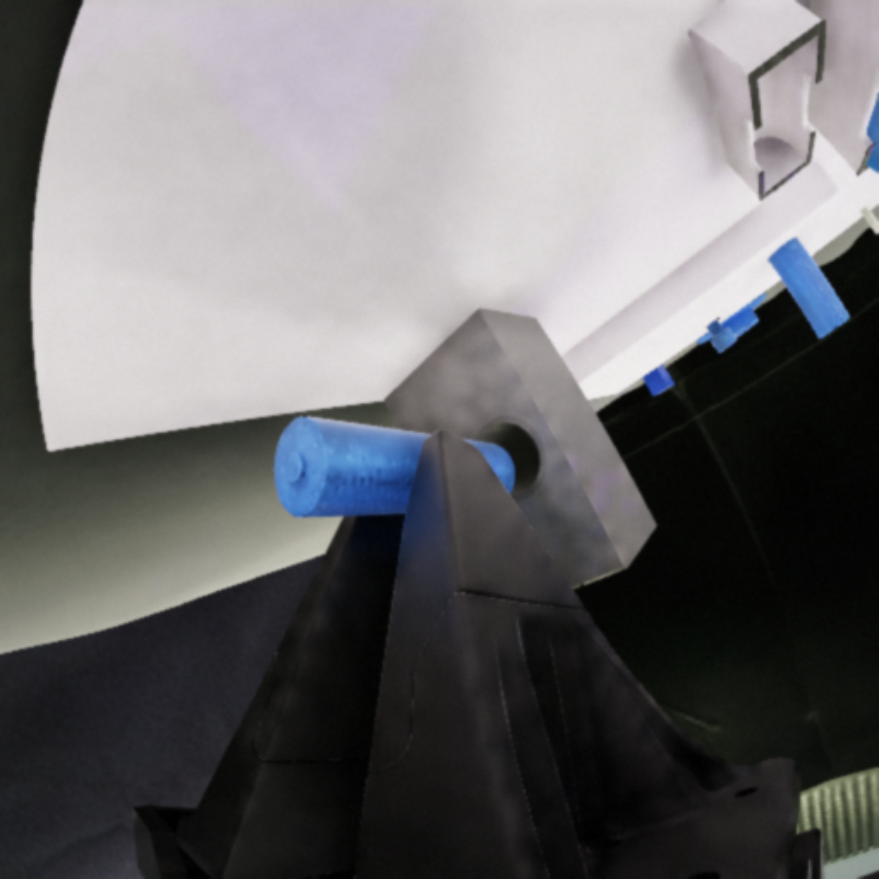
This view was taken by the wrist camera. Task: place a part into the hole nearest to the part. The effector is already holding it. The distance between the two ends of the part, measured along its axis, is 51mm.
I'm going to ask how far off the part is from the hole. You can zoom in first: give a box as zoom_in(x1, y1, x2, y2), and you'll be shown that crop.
zoom_in(240, 320, 600, 680)
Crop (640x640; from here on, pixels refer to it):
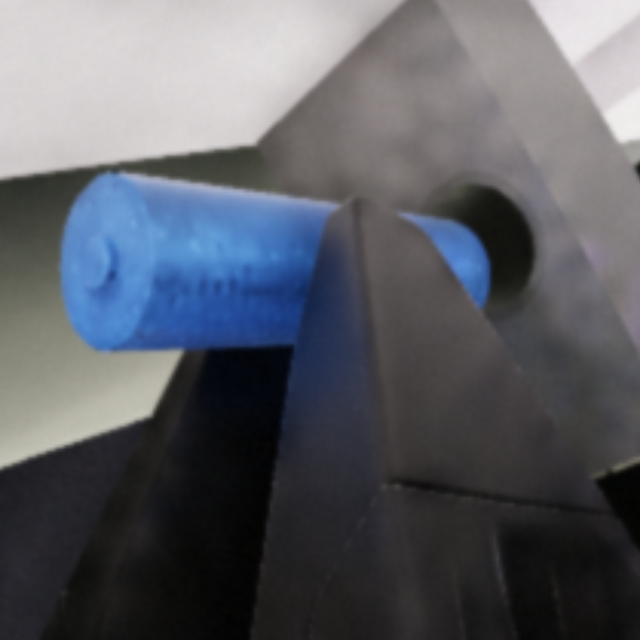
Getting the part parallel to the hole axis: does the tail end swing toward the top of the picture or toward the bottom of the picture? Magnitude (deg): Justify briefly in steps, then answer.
Leading end at (443, 277)
50 mm back along its center line: (99, 262)
If it were straight, that would be at (104, 400)
The difference has a component of 130.9 px toward the top of the picture
At about 12.23 px/mm, that's 130.9 / 12.23 = 10.7 mm
Its tail end leans asin(10.7 / 50) = 12° that way, so its leading end points toward the bottom of the picture
Answer: 12° down
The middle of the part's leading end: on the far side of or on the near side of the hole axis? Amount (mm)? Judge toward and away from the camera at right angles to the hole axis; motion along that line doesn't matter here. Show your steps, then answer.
Leading end at (443, 277), hole at (477, 248)
Gap along the axis ≈ 3.4 mm
Pushed straight in, it lands at (457, 272)
Its miss has a component of 26.6 px to the far side
Scale that way ≈ 6.43 px/mm
Offset = 26.6 / 6.43 = 4.1 mm
Answer: 4.1 mm to the far side
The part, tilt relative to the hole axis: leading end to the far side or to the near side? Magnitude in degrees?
5° to the far side
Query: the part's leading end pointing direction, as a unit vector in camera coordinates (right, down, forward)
[0.63, 0.09, 0.77]
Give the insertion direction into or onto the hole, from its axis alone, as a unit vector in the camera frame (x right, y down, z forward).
[0.64, -0.15, 0.76]
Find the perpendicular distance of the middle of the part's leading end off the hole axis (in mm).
4.6
